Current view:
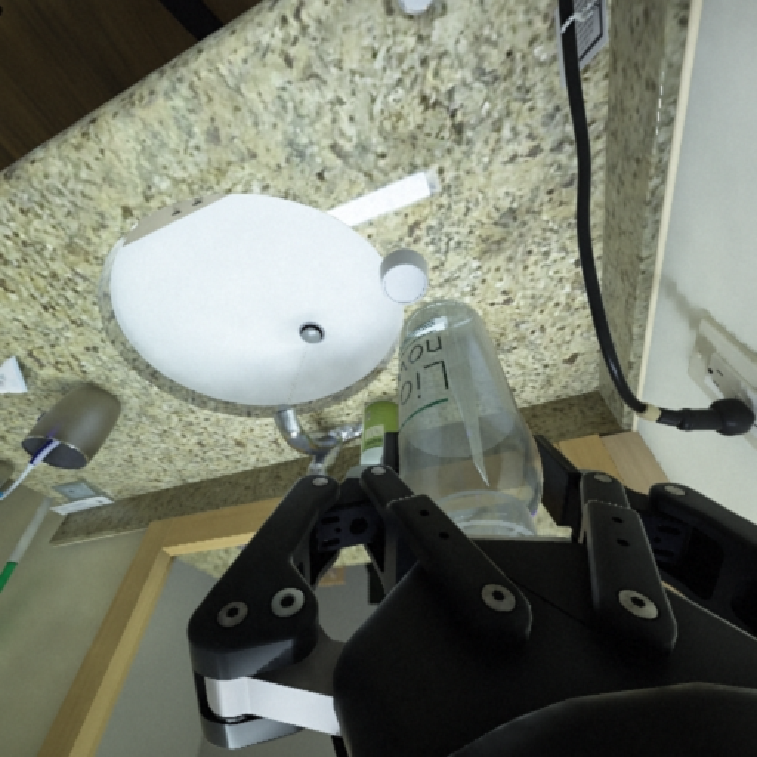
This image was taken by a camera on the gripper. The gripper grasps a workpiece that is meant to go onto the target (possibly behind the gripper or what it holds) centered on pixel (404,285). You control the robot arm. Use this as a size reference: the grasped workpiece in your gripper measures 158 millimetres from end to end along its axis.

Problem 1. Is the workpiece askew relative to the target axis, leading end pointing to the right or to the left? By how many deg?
Right, 0.4 degrees
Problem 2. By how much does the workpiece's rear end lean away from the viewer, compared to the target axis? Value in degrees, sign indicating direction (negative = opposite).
-5.6
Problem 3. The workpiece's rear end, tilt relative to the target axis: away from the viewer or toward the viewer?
Toward
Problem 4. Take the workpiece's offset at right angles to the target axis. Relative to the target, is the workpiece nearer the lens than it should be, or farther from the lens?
Farther
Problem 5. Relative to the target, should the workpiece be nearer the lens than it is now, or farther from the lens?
Nearer
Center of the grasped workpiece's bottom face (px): x=441, y=335
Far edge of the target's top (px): x=408, y=305
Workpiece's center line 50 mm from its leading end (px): x=450, y=382
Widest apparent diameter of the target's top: 47 px
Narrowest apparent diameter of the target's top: 42 px
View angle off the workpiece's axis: 32.2 degrees
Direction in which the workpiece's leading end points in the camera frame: [0.04, -0.62, 0.78]
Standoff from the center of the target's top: 37 mm
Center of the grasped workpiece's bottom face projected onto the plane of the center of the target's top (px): x=436, y=305
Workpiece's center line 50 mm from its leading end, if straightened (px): x=451, y=389
